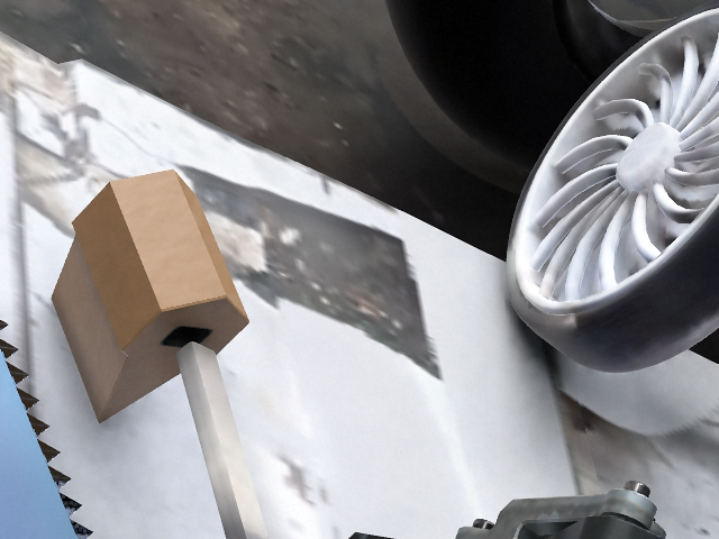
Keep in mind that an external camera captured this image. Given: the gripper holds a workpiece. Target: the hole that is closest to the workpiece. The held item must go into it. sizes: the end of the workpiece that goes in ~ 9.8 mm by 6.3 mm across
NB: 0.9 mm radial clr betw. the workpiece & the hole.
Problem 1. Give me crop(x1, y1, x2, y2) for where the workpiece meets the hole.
crop(80, 300, 280, 500)
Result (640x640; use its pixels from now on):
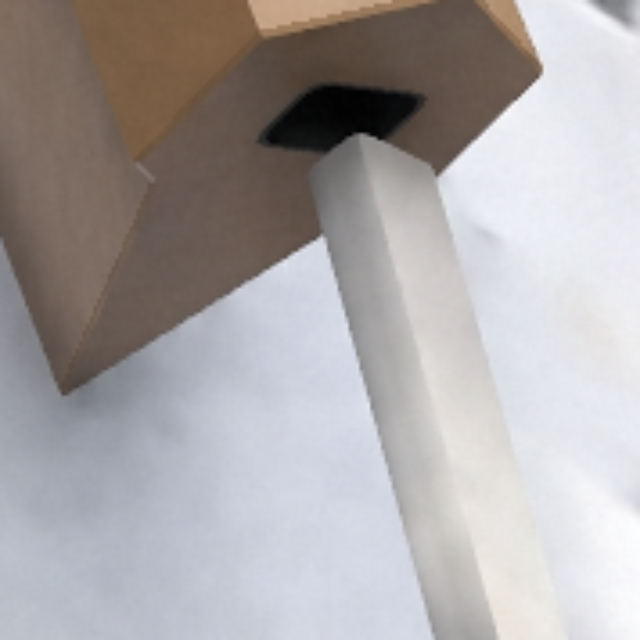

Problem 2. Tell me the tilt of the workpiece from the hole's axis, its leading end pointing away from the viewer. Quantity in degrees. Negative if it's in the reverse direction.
+13

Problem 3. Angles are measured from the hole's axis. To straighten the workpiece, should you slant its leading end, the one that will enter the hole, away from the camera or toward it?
toward

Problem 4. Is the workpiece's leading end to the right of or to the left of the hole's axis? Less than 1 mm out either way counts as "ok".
ok

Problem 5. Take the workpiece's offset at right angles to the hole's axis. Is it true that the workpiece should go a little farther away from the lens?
No

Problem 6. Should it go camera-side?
Yes.

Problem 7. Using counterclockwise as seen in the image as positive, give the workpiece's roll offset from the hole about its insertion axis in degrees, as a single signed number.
-11

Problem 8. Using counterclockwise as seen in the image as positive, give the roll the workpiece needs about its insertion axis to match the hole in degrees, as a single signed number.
11

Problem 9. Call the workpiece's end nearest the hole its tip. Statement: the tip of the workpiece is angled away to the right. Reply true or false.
true

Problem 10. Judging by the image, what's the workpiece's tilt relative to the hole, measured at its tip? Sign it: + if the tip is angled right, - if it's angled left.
5°

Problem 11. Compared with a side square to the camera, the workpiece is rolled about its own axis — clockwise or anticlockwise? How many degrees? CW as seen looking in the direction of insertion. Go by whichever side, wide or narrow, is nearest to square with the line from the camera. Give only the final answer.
Anticlockwise, 33°

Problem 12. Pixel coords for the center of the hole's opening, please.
(342, 119)

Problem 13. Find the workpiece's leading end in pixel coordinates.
(369, 167)

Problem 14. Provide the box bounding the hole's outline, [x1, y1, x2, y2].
[256, 83, 426, 155]

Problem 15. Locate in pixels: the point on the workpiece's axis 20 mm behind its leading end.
(421, 354)

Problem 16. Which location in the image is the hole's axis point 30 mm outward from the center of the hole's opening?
(470, 437)

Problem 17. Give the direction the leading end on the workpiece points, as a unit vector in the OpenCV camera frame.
[-0.24, -0.70, 0.67]

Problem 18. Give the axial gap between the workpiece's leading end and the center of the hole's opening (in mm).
4 mm

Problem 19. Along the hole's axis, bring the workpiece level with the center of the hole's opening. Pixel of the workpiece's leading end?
(352, 126)

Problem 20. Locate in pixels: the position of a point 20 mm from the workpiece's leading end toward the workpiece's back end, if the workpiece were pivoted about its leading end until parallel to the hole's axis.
(454, 378)

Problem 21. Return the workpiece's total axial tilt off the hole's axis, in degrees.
14°
